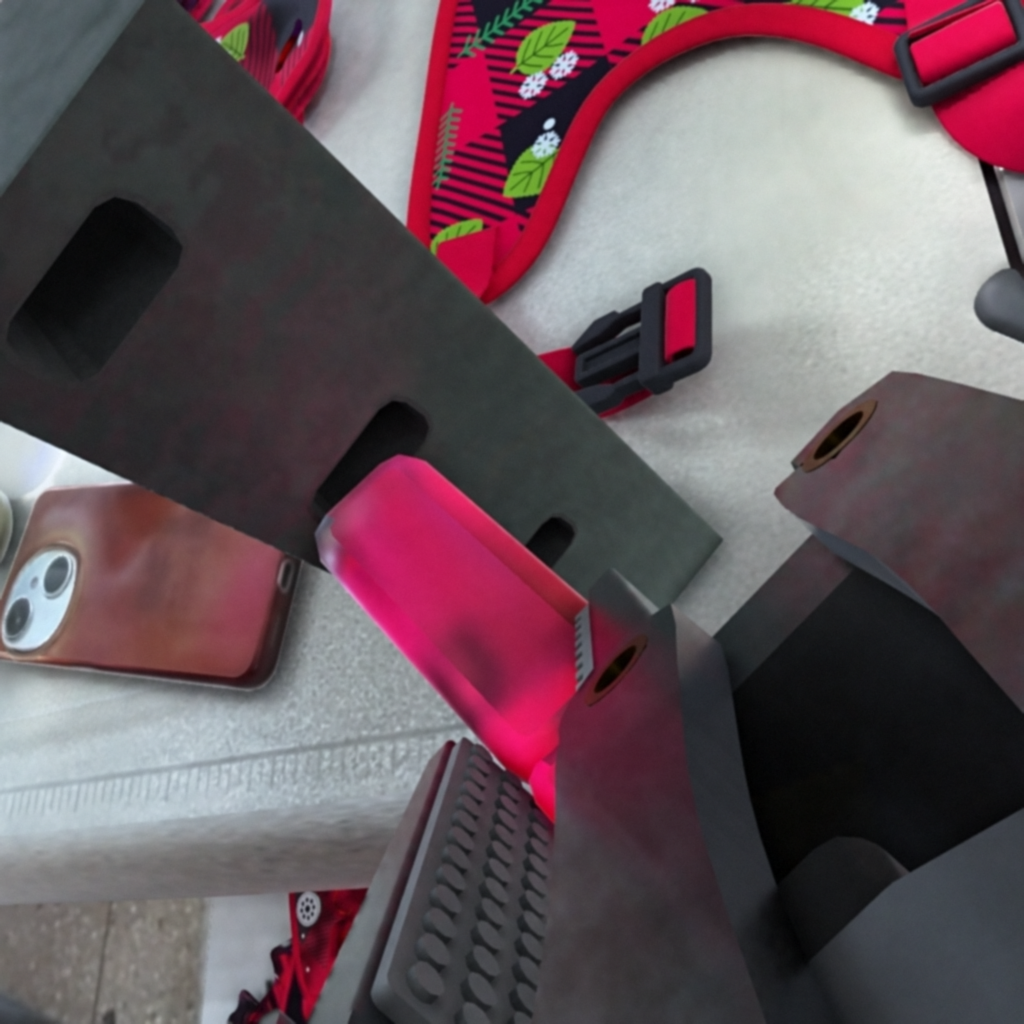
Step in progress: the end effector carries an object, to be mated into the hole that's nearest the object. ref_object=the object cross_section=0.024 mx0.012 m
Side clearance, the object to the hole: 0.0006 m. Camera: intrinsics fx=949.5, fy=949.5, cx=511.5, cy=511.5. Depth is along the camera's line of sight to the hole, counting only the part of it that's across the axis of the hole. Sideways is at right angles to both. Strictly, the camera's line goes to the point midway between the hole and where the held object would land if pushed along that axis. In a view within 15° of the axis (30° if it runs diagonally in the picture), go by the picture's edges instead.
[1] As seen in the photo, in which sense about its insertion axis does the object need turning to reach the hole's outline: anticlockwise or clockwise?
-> anticlockwise
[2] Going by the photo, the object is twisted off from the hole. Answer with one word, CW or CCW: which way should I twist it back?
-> CCW
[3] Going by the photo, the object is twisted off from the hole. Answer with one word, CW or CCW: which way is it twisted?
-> CW
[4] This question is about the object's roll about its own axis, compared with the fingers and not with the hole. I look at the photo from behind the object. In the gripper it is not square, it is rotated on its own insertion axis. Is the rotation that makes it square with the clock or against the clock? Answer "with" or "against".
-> against
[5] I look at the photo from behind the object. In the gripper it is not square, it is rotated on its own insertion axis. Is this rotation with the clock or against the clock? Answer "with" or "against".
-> with
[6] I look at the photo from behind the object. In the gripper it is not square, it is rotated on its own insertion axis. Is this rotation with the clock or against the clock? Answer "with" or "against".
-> with
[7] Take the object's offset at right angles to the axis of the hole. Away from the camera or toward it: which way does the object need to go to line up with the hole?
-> away
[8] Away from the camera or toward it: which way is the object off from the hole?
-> toward
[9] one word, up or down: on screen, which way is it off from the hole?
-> down
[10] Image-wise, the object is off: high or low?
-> Low
